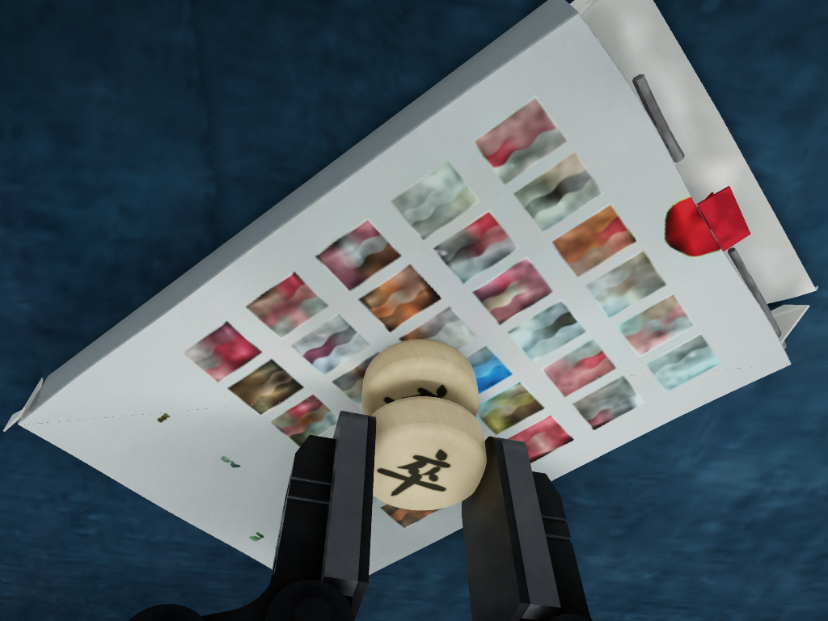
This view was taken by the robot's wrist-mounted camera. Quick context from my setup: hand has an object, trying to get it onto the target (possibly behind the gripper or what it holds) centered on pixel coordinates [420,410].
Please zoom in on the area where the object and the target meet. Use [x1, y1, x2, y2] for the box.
[310, 330, 520, 540]
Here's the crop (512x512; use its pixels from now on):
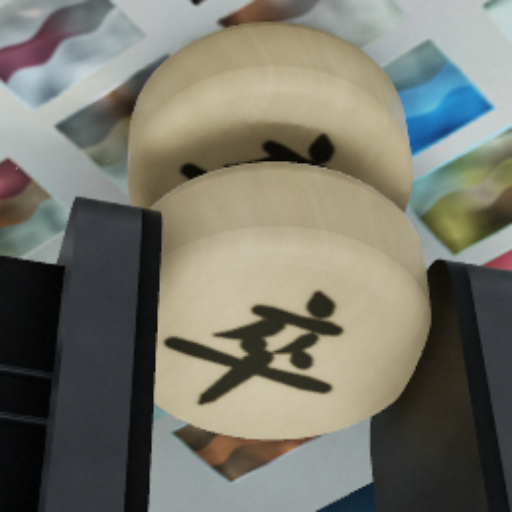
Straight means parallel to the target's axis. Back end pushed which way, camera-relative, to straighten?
Toward the camera.
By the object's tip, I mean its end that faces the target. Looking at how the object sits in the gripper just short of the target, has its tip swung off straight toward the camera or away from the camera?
Its tip has swung 5° toward the camera.
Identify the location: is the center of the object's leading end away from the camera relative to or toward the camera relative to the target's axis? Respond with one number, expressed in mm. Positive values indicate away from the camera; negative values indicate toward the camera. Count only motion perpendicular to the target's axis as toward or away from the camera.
0.5
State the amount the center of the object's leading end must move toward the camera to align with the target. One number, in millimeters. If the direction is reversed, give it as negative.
0.5
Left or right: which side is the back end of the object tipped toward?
Left
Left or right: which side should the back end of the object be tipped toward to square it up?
Right
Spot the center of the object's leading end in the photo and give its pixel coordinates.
[272, 258]
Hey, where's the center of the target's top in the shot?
[270, 195]
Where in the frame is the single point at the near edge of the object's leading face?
[266, 152]
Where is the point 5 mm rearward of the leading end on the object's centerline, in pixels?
[273, 305]
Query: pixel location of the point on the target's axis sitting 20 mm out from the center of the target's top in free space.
[280, 366]
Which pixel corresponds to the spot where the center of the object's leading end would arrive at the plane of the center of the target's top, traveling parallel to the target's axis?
[269, 199]
